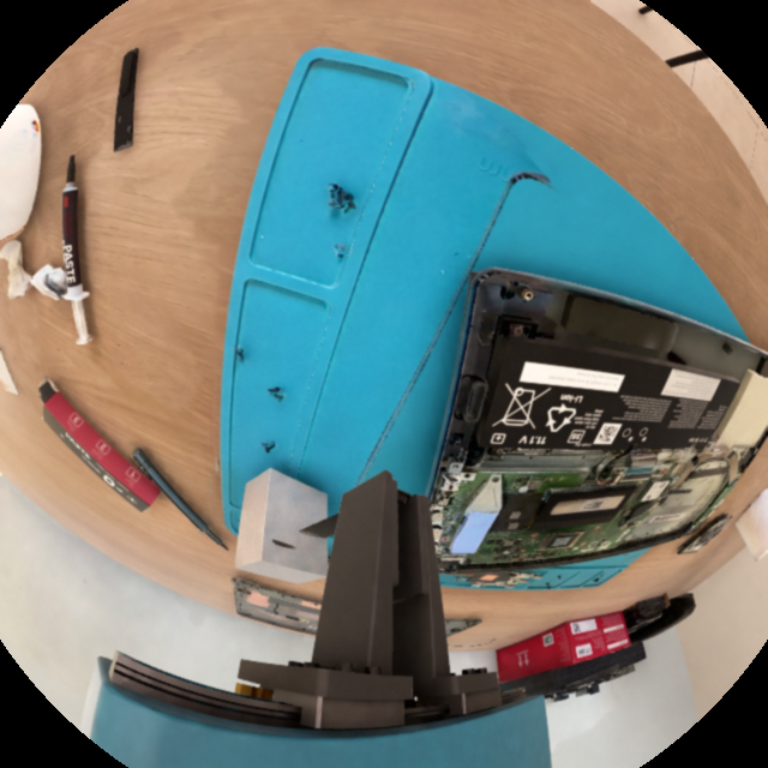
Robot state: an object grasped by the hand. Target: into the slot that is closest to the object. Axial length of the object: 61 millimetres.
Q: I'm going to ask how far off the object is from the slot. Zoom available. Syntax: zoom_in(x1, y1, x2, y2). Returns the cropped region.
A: zoom_in(250, 470, 370, 590)
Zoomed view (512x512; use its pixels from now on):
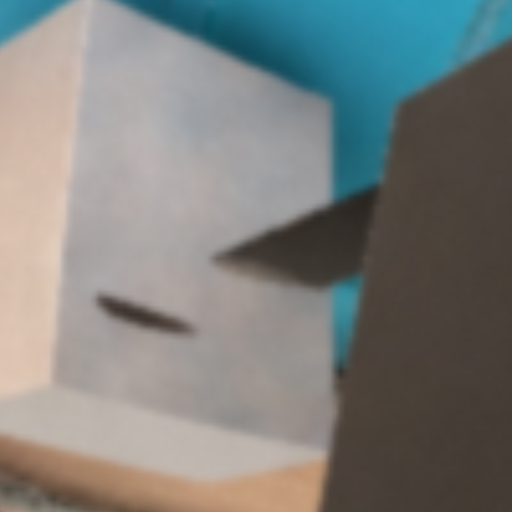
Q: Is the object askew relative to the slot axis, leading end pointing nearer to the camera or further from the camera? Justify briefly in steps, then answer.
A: Leading end at [260, 277]
10 mm back along its center line: [312, 257]
If it were straight, that would be at [317, 256]
The difference has a component of 5.4 px nearer to the camera
At about 6.27 px/mm, that's 5.4 / 6.27 = 0.9 mm
Its tail end leans asin(0.9 / 10) = 5° that way, so its leading end points further from the camera
Final answer: further
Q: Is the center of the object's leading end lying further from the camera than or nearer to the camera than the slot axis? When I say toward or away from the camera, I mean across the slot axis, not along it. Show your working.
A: Leading end at [260, 277], slot at [147, 318]
Gap along the axis ≈ 25.1 mm
Pushed straight in, it lands at [136, 321]
Its miss has a component of 11.7 px nearer to the camera
Scale that way ≈ 6.02 px/mm
Offset = 11.7 / 6.02 = 1.9 mm
Final answer: nearer
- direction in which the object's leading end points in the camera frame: [-0.72, 0.54, 0.44]
